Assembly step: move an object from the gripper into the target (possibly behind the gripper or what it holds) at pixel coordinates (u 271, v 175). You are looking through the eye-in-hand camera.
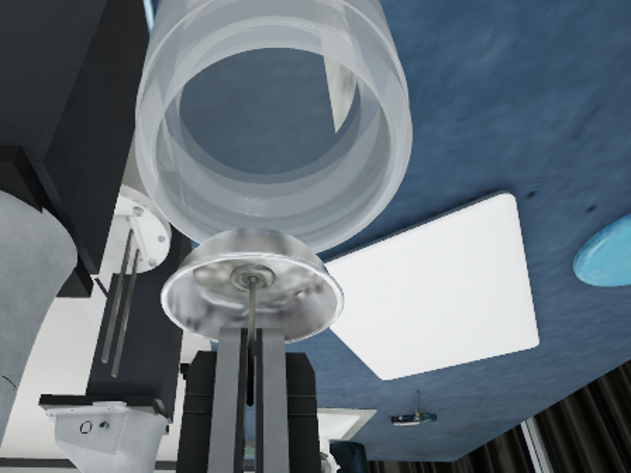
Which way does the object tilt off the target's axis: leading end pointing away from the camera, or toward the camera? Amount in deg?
4° toward
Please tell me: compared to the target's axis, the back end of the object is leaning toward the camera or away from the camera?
away
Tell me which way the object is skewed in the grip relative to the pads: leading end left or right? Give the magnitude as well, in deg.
0°
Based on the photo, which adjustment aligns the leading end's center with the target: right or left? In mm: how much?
4 mm right
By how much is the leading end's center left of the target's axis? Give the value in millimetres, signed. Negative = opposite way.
4
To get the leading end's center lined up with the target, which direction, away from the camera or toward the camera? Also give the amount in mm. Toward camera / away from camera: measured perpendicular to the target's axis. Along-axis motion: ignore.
25 mm toward
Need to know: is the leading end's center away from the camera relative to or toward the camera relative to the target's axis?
away
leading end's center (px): (253, 263)
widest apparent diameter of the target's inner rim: 238 px
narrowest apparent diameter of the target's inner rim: 202 px
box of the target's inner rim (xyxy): [154, 49, 391, 252]
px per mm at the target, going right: 4.3
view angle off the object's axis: 54°
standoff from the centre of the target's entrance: 5 mm
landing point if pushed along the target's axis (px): (253, 249)
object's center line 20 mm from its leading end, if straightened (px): (252, 324)
